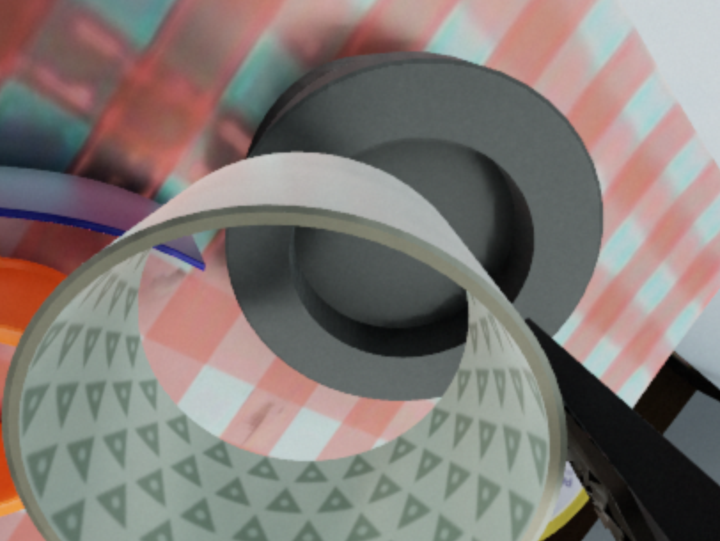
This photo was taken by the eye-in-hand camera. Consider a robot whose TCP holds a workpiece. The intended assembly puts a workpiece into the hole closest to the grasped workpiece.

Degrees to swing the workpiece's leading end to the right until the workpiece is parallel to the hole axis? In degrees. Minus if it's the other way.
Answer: +1
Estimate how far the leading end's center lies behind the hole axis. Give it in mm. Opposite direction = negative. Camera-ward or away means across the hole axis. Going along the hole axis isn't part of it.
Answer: -15.2
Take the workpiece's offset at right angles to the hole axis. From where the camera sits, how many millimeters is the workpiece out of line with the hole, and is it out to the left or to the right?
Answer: 31.7 mm, to the left
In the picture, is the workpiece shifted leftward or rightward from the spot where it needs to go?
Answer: It's shifted leftward.
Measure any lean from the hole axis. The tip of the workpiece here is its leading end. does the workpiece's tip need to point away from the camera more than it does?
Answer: no
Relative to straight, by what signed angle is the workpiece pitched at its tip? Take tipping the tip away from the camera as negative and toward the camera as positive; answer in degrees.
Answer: -6°
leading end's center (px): (302, 330)
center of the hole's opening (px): (410, 259)
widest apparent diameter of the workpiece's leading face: 353 px
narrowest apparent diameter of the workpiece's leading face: 313 px
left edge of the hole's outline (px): (291, 273)
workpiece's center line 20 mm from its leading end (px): (295, 380)
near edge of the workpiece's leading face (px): (271, 153)
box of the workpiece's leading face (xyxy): [127, 152, 479, 468]
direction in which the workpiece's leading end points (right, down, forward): [0.03, -0.36, 0.93]
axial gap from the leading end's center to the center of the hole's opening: 59.4 mm
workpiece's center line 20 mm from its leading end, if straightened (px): (295, 389)
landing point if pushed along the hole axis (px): (313, 230)
